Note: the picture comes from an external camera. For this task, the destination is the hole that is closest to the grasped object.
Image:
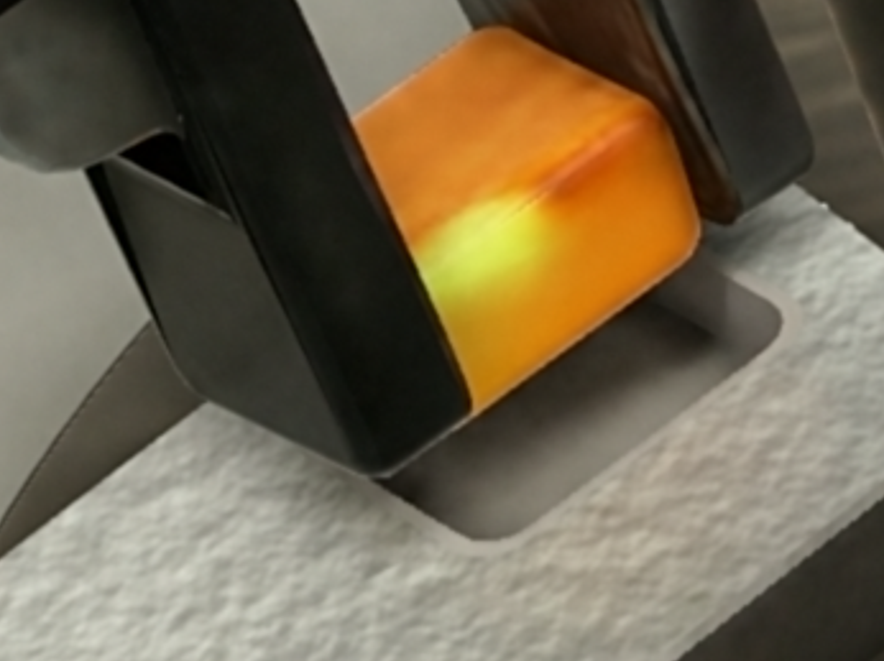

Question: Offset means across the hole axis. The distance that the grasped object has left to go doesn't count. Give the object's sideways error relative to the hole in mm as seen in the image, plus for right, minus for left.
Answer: -1 mm
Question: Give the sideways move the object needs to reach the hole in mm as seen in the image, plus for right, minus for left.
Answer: +1 mm
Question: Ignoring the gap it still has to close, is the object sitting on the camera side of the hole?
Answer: No
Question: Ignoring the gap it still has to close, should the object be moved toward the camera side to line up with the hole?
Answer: Yes
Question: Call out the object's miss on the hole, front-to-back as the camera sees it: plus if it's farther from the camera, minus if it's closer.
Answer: +4 mm
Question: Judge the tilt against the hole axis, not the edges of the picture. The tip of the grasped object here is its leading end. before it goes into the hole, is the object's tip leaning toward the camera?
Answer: yes
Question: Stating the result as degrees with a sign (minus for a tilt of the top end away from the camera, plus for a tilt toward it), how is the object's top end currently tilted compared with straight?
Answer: -3°
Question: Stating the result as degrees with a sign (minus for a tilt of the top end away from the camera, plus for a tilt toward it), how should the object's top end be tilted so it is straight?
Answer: +3°
